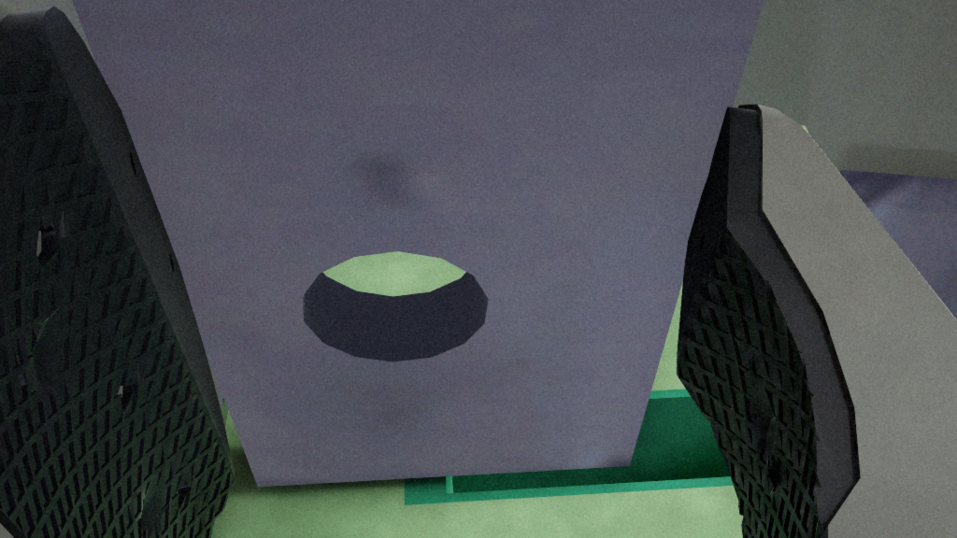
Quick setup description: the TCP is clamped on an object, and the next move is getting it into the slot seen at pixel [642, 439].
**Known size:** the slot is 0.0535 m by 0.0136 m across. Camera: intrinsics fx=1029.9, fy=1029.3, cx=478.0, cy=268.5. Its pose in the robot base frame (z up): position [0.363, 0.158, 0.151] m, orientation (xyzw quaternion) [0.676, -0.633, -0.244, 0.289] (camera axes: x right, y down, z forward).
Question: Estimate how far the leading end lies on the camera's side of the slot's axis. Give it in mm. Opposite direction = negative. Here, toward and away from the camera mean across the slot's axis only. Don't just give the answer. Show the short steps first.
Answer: Leading end at (443, 445), slot at (642, 439)
Gap along the axis ≈ 3.4 mm
Pushed straight in, it lands at (445, 460)
Its miss has a component of 23.0 px nearer to the camera
Scale that way ≈ 6.1 px/mm
Offset = 23.0 / 6.1 = 3.8 mm
Answer: +3.8
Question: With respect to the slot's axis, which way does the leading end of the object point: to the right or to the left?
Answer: left
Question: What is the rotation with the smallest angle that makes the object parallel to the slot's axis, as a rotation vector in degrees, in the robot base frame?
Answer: [-1, 7, 1]
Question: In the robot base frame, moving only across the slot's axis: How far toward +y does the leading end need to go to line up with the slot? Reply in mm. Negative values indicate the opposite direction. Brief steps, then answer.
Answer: Move to the right ≈ 26.6 mm, along [0.12, -0.99, 0.08]
Move further from the camera ≈ 3.8 mm, along [0.01, -0.08, -1.00]
y: 26.6 × -0.99 + 3.8 × -0.08 = -26.6 mm
Answer: -26.6
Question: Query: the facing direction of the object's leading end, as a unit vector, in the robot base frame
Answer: [-0.99, -0.10, -0.13]
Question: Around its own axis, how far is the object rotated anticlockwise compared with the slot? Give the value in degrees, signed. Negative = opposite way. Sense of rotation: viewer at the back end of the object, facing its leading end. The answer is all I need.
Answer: 0
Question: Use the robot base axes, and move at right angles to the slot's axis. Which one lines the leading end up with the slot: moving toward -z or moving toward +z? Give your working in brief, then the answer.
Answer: Move to the right ≈ 26.6 mm, along [0.12, -0.99, 0.08]
Move further from the camera ≈ 3.8 mm, along [0.01, -0.08, -1.00]
z: 26.6 × 0.08 + 3.8 × -1.0 = -1.7 mm
Answer: -z
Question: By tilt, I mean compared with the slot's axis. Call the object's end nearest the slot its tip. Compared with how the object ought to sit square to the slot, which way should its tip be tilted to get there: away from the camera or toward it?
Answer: Toward it
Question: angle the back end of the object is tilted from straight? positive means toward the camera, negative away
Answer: +7°
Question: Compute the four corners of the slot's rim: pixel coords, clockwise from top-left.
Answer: (444, 411), (825, 388), (854, 469), (446, 493)
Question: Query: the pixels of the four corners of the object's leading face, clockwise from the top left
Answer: (263, 424), (620, 405), (630, 466), (257, 487)
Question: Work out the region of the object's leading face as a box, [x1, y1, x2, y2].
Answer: [257, 405, 630, 487]
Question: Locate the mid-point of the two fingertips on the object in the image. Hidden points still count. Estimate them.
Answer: (430, 135)
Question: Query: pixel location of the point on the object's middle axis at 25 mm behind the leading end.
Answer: (433, 339)
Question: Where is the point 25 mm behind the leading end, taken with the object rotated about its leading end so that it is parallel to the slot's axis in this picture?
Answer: (428, 316)
